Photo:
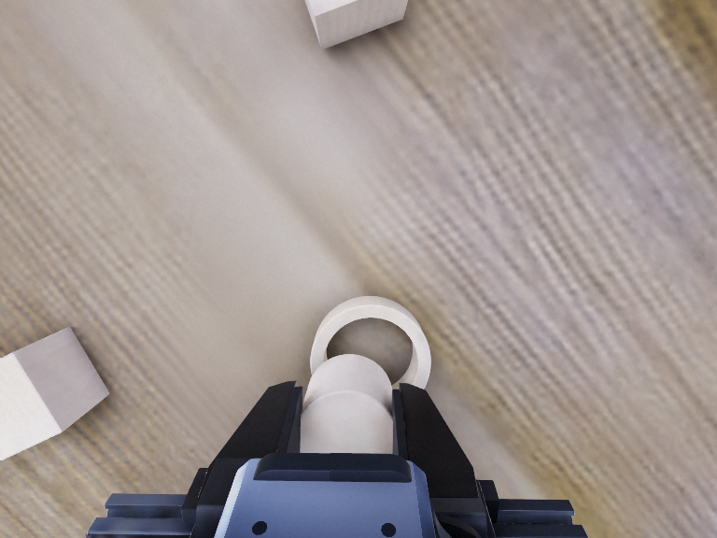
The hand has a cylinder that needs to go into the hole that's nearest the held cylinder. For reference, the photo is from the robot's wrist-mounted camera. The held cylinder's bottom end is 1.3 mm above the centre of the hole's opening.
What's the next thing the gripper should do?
Move the cylinder 7 mm right and 10 mm toward the camera. Then guide it straight in.
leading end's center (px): (350, 394)
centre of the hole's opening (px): (370, 364)
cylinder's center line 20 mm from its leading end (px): (347, 422)
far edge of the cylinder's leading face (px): (351, 434)
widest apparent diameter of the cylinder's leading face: 85 px
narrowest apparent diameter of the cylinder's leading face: 80 px
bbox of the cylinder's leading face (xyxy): [307, 354, 392, 434]
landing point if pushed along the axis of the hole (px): (350, 393)
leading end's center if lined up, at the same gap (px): (370, 365)
